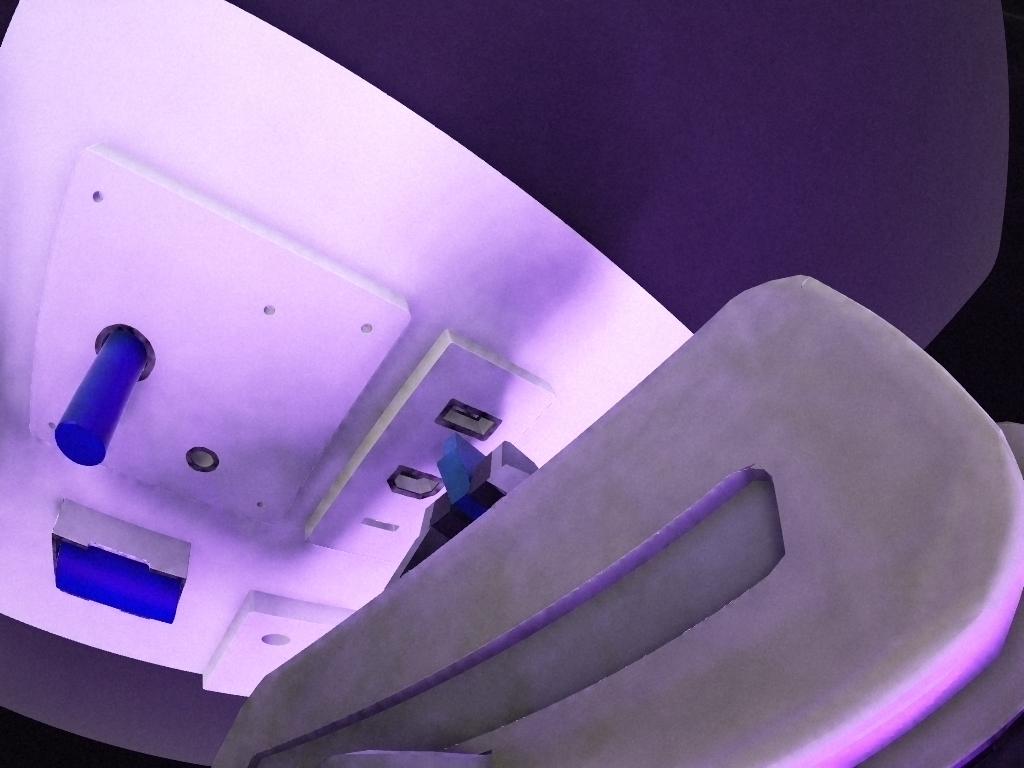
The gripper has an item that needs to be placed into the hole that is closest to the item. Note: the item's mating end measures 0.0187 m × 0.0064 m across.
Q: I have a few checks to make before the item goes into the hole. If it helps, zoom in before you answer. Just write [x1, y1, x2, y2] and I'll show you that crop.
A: [380, 350, 550, 520]
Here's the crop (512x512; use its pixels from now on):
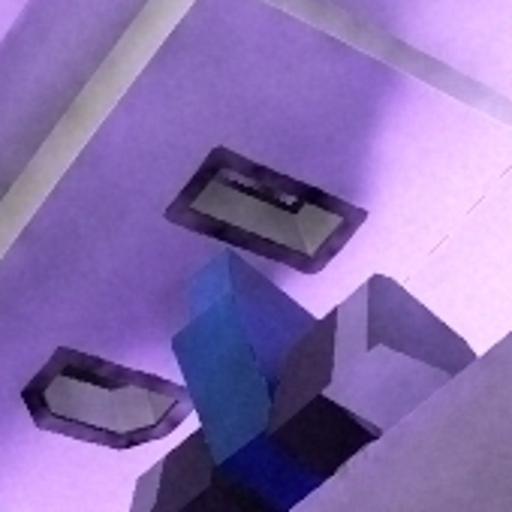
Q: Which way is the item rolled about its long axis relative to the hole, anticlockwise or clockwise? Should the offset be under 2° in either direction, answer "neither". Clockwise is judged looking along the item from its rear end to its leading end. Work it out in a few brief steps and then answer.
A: Across its leading end, its midline runs from (245, 324) to (285, 292)
Matched to the hole, that would run from (249, 327) to (281, 290)
So it's rolled about 11° clockwise
So: Clockwise
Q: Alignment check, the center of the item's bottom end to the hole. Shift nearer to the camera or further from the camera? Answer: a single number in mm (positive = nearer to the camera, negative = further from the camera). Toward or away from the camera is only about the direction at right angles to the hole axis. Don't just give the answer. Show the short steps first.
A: Leading end at (265, 308), hole at (269, 215)
Gap along the axis ≈ 12.4 mm
Pushed straight in, it lands at (242, 237)
Its miss has a component of 12.6 px further from the camera
Scale that way ≈ 5.91 px/mm
Offset = 12.6 / 5.91 = 2.1 mm
So: 2.1
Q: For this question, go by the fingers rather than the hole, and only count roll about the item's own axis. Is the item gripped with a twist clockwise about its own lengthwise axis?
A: Yes
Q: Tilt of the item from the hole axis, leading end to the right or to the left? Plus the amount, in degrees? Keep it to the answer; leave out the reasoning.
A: Right, 7°
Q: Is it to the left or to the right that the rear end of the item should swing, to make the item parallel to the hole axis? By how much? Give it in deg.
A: Right, 7°
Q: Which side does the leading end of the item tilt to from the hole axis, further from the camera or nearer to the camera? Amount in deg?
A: Further, 11°
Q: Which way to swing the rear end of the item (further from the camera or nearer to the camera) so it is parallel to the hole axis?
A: Further
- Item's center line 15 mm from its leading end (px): (273, 392)
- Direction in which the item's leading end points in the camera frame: [-0.13, -0.48, 0.87]
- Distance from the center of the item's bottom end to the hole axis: 4.5 mm
